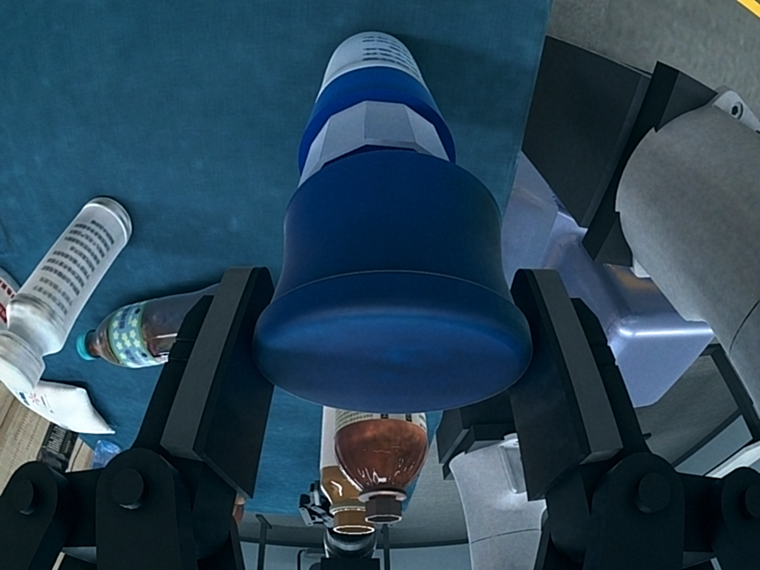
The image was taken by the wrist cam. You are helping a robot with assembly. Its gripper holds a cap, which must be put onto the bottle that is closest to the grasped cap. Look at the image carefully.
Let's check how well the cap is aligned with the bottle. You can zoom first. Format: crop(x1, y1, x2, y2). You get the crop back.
crop(260, 70, 610, 420)
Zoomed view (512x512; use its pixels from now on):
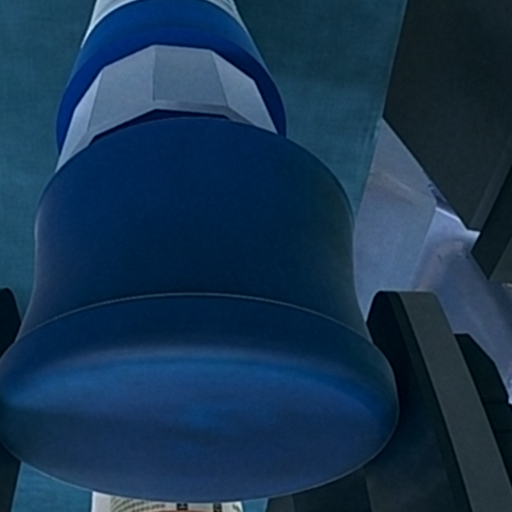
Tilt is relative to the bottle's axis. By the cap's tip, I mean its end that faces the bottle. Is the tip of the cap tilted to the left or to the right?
The tip is tilted to the right.
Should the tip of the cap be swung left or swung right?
It should be swung left.
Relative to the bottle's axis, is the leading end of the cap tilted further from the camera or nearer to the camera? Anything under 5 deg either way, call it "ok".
Nearer
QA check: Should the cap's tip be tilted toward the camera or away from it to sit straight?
The tip should be tilted 13° away from the camera.
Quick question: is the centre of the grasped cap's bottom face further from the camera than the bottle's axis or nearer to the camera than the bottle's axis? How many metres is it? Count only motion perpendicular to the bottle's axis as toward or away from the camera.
0.000 m
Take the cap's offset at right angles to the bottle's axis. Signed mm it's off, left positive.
-2 mm
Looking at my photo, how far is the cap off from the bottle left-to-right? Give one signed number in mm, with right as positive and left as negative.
+2 mm
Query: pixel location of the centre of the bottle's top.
(176, 217)
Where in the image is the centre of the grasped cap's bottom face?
(194, 243)
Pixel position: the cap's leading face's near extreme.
(183, 114)
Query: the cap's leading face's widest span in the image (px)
317 px
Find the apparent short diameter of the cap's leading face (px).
214 px
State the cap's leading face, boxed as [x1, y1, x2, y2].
[35, 114, 352, 329]
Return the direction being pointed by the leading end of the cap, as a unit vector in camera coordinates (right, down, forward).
[0.02, -0.83, 0.56]
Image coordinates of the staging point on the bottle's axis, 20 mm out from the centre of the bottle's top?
(181, 302)
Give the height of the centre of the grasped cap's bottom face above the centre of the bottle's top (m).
0.007 m
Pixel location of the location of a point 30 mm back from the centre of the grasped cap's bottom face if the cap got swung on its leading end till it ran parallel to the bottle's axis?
(209, 406)
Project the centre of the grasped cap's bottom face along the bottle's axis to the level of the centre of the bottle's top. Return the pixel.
(191, 218)
